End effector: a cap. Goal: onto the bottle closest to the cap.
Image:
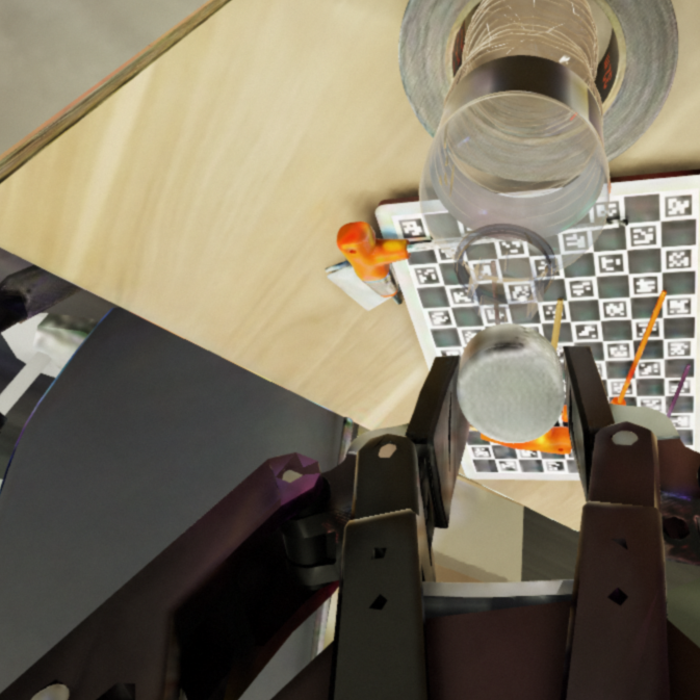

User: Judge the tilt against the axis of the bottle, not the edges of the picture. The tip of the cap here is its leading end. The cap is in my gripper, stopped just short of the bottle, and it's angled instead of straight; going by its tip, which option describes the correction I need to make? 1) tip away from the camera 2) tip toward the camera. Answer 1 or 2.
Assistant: 2
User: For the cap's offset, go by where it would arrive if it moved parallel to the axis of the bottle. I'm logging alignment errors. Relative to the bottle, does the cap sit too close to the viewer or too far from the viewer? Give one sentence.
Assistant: It sits too far from the viewer.
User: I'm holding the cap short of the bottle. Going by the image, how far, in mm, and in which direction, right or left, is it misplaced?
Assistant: 3.1 mm, right
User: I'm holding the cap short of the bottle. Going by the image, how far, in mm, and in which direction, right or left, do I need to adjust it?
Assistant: 3.1 mm, left
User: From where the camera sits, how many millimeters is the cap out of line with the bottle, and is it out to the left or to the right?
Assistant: 3.1 mm, to the right
